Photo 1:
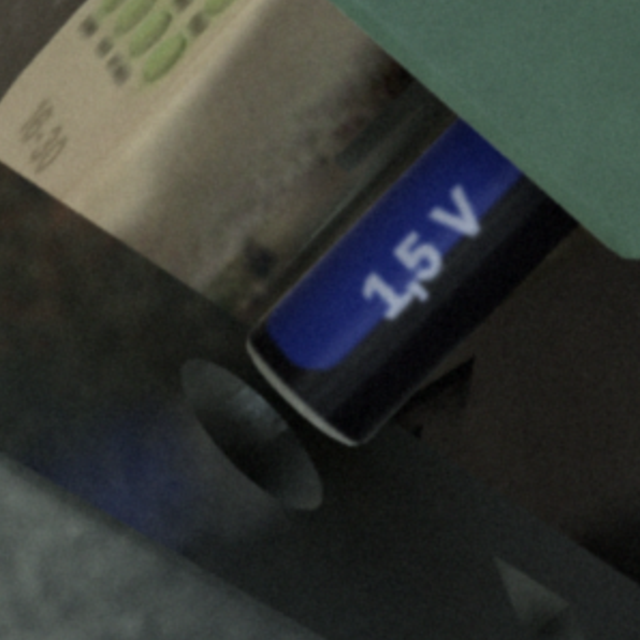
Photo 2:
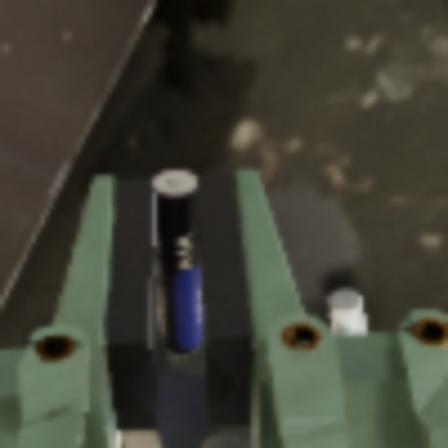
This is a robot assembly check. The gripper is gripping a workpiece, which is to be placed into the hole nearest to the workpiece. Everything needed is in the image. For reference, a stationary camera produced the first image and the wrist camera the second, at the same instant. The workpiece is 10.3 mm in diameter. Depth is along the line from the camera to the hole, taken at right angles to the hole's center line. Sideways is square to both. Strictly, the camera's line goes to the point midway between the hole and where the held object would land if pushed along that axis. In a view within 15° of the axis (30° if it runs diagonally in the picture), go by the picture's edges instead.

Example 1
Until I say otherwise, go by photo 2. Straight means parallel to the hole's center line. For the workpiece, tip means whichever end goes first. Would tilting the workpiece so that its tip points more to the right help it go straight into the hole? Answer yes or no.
no
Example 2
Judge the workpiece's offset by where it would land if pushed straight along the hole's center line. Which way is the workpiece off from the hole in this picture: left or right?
left
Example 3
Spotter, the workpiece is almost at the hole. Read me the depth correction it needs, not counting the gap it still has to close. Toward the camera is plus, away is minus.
+1.0 mm
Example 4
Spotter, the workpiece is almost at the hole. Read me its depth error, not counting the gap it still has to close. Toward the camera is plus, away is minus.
-1.0 mm
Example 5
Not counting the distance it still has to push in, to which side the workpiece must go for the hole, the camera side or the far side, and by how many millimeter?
To the camera side, 1.0 mm.
